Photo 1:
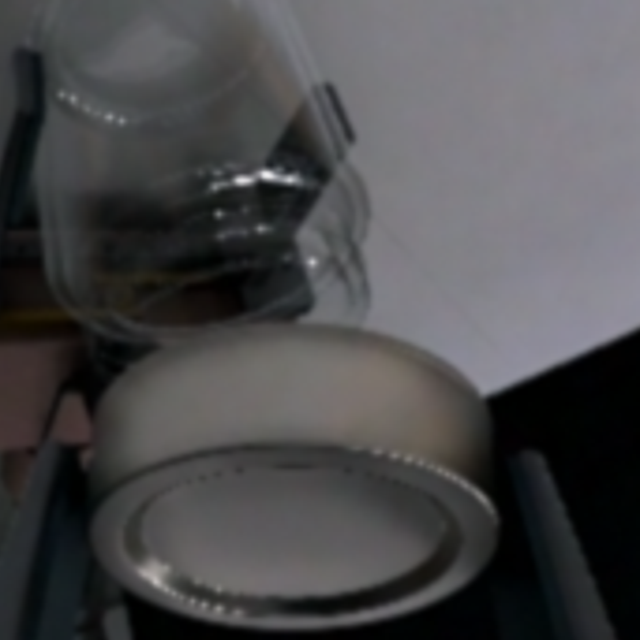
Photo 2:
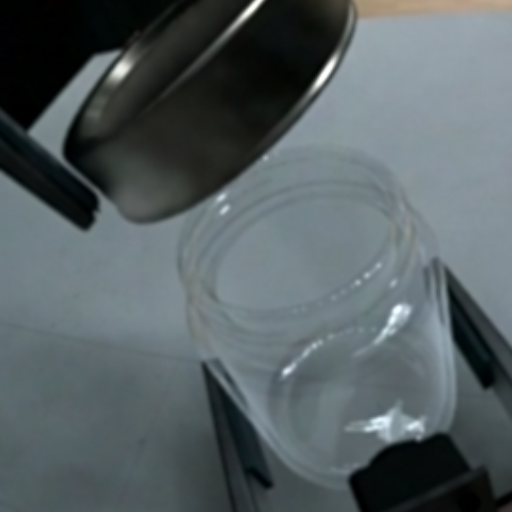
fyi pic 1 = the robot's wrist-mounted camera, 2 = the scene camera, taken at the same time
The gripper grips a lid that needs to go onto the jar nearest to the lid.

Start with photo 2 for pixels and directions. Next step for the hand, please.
Swing the lid's tail end 21° right and 8° closer to the camera, pivoting on its leading end. Shift the lid 1.9 mm right and 12.2 mm closer to the camera. Then guide it straight on.
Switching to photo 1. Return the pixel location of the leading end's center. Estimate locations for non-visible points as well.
(292, 457)
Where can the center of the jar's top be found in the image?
(235, 340)
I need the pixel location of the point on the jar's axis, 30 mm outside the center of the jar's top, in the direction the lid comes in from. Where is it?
(270, 471)
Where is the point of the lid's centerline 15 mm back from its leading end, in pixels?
(292, 530)
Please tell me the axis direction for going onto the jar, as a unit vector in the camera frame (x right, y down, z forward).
[-0.27, -0.89, 0.37]
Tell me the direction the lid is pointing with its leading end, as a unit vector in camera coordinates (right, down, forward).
[-0.02, -0.78, 0.63]
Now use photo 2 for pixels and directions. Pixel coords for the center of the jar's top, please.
(285, 219)
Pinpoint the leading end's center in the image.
(227, 97)
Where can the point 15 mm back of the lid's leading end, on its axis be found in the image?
(183, 54)
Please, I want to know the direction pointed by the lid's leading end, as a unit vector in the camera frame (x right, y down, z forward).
[0.61, 0.56, 0.56]
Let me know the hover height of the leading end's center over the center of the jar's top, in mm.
31.8
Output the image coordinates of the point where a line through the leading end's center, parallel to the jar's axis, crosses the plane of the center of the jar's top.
(267, 193)
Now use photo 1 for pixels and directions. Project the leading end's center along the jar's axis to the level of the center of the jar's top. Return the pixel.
(250, 310)
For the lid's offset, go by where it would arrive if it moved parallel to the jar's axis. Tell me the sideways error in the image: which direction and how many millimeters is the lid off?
Right, 4.7 mm
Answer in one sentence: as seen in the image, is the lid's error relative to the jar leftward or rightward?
Its error is rightward.
